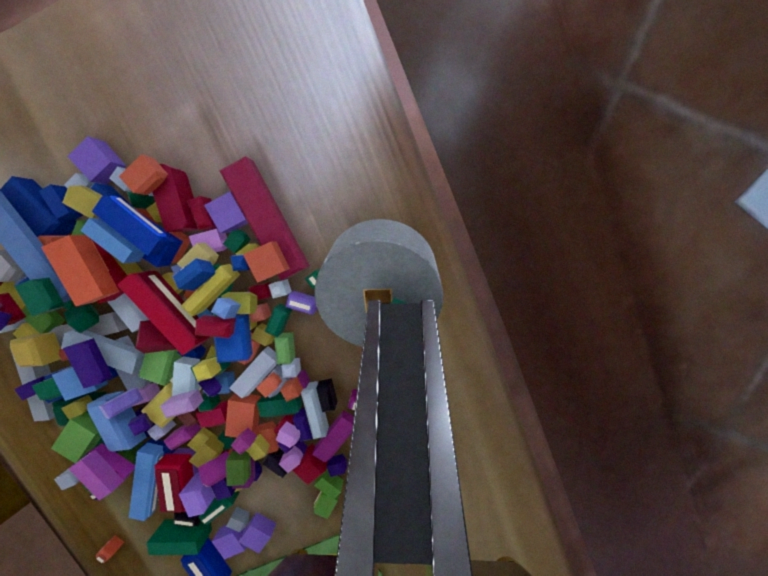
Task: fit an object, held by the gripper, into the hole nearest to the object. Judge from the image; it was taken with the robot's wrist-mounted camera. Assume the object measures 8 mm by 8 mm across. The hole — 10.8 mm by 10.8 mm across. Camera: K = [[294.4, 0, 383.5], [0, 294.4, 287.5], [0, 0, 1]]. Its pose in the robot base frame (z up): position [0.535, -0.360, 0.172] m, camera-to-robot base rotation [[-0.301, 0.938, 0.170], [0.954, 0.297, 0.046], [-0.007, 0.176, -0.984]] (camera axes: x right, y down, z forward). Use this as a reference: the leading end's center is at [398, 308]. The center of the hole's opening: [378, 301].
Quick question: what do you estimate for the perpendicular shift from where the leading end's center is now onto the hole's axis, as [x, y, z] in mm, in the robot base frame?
[0.8, -8.7, 0.4]
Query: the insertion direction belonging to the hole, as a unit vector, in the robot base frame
[-0.33, -0.07, -0.94]
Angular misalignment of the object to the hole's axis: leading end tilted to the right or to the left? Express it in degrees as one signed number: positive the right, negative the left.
-0.6
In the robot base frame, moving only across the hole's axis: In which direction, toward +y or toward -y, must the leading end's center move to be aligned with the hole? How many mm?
-y, 8.7 mm
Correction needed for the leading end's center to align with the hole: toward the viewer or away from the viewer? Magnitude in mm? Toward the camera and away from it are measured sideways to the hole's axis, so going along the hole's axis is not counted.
Toward, 1.5 mm
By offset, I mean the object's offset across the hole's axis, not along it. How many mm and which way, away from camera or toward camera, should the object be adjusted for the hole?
1.5 mm toward the camera.
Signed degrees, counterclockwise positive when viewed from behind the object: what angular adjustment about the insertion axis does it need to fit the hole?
+27.7
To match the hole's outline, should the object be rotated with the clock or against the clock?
against
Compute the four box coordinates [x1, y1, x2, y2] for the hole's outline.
[364, 289, 391, 311]
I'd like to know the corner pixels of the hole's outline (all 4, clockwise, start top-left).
[364, 290], [390, 289], [391, 311], [366, 311]
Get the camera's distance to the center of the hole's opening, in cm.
12.6 cm
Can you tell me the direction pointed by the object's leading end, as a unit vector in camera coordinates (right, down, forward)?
[0.03, -0.50, 0.87]
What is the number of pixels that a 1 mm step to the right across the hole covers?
2.3
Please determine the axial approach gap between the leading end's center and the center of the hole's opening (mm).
2.3 mm
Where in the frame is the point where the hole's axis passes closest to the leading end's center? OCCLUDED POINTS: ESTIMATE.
[377, 303]
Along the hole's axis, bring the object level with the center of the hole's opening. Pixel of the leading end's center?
[398, 305]
